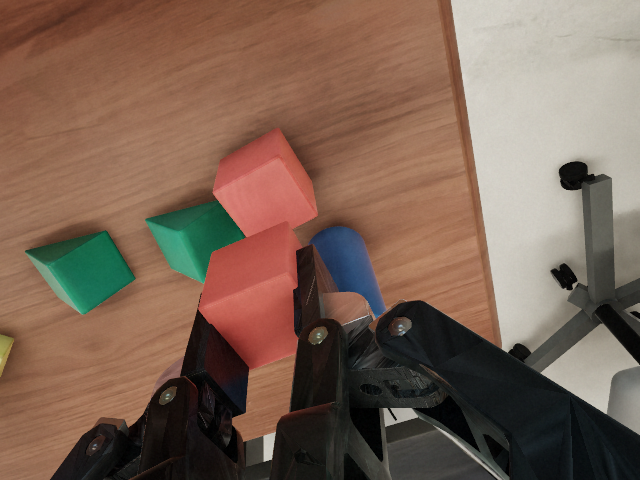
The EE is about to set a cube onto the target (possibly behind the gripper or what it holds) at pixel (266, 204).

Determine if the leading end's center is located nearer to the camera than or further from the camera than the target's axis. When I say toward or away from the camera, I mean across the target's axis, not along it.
Further
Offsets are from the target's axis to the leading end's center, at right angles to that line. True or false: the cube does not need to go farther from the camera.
True
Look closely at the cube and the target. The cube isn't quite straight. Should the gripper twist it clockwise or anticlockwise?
anticlockwise
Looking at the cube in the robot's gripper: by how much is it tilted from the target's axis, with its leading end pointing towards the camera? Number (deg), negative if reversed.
-1
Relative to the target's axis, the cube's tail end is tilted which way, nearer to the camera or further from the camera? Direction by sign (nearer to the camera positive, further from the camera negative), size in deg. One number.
1
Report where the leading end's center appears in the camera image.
(268, 267)
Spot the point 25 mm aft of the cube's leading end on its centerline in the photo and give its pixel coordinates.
(268, 316)
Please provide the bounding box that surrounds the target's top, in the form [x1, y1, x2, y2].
[210, 154, 319, 249]
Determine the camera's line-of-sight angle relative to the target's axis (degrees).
29 degrees
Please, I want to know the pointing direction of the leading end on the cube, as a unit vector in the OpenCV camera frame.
[-0.09, -0.54, 0.84]
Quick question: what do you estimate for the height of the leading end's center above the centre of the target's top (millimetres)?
24 mm
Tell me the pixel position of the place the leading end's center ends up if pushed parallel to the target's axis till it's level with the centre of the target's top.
(268, 231)
